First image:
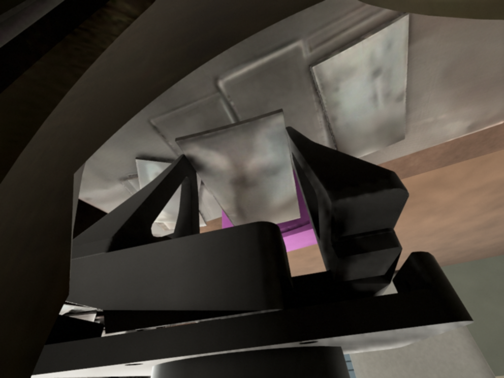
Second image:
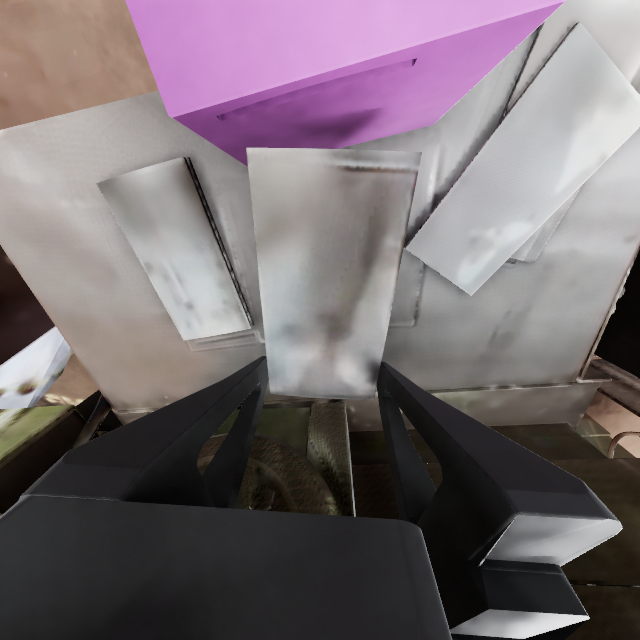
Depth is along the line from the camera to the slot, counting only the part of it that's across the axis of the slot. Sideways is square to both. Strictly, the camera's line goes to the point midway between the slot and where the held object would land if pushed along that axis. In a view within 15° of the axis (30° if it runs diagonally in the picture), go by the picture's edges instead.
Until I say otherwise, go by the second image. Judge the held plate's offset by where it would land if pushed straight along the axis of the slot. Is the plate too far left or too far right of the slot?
right

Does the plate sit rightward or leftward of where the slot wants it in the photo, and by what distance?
Rightward, 4.2 mm

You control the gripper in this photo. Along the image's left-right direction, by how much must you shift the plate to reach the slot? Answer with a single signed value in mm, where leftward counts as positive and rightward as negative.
+4.2 mm

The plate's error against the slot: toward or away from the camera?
Away

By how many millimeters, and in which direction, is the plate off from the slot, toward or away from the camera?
4.0 mm away from the camera

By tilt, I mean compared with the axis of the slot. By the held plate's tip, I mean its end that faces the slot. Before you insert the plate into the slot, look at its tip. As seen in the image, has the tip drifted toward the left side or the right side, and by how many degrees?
The right side, 12.6 degrees

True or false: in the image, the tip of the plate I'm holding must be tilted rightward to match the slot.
False

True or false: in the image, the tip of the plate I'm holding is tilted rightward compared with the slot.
True
